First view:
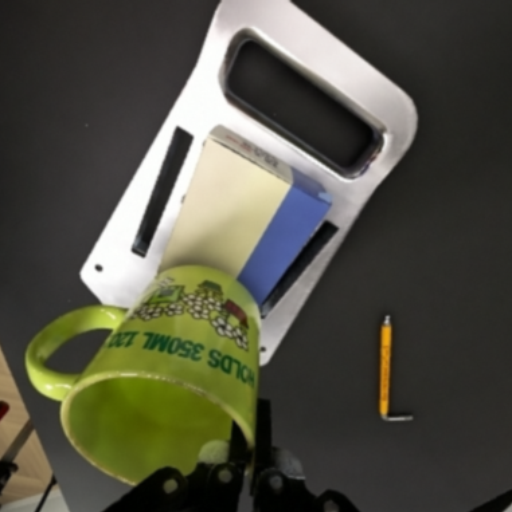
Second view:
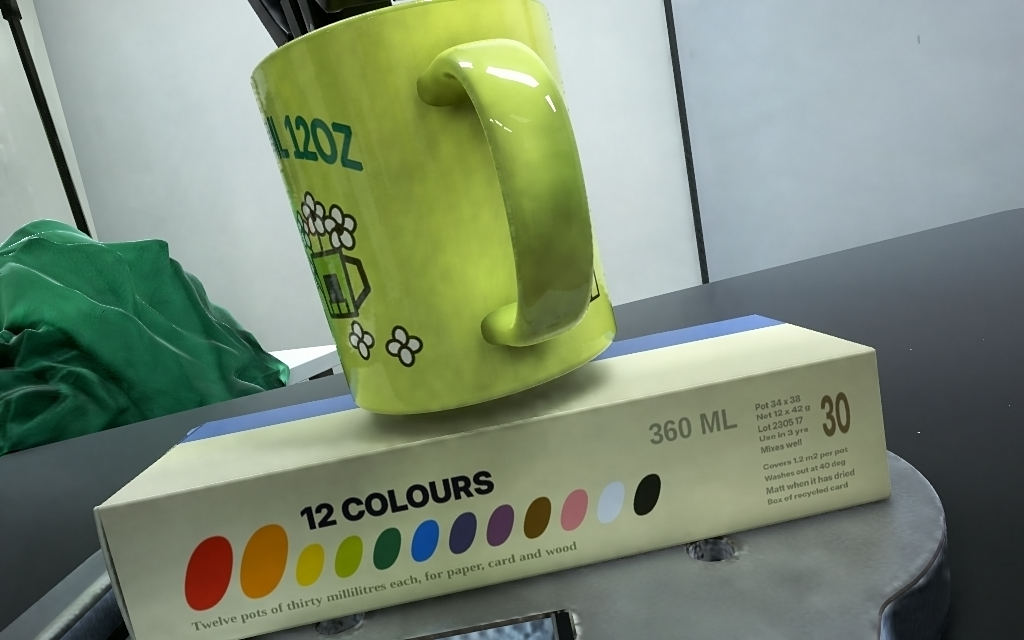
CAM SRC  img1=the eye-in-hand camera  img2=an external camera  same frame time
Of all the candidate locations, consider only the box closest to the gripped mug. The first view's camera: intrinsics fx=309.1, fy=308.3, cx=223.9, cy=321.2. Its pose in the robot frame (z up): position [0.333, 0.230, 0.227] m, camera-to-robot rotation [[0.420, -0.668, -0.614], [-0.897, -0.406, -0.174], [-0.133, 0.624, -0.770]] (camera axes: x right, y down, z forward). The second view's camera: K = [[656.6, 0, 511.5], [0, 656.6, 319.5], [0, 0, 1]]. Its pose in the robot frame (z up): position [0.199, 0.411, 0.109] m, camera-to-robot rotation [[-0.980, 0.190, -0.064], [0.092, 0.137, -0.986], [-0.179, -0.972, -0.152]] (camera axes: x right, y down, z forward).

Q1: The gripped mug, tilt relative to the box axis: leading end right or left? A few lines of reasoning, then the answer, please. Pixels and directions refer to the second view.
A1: Leading end at [486, 363]
50 mm back along its center line: [444, 206]
If it were straight, that would be at [455, 204]
The difference has a component of 11.7 px left
At about 3.32 px/mm, that's 11.7 / 3.32 = 3.5 mm
Its back end leans asin(3.5 / 50) = 4° that way, so its leading end points right
Final answer: right
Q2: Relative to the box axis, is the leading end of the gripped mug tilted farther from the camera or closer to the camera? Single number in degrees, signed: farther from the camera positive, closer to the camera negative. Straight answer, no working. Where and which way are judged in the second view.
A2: 2
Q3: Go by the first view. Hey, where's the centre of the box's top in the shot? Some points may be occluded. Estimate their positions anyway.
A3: [197, 310]
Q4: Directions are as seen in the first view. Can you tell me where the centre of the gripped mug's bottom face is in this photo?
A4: [199, 320]
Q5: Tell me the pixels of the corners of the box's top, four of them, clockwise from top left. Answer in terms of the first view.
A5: [208, 130], [335, 201], [192, 403], [117, 374]
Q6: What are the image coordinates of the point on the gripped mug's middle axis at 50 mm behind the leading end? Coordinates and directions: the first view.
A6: [181, 371]
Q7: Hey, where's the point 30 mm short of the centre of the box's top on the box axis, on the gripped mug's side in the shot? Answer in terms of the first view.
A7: [188, 339]
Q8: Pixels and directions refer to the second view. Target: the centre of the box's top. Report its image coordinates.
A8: [489, 391]
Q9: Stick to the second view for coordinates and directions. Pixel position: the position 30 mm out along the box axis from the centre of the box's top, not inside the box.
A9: [471, 297]
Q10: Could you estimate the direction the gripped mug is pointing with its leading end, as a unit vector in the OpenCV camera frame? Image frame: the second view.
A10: [0.24, 0.95, 0.19]
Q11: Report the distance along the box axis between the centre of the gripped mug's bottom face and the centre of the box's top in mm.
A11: 8.3 mm
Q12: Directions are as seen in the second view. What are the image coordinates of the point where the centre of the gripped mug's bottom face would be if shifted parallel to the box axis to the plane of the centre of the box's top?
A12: [490, 388]
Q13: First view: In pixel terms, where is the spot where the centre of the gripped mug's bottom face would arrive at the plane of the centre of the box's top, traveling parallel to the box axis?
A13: [201, 313]
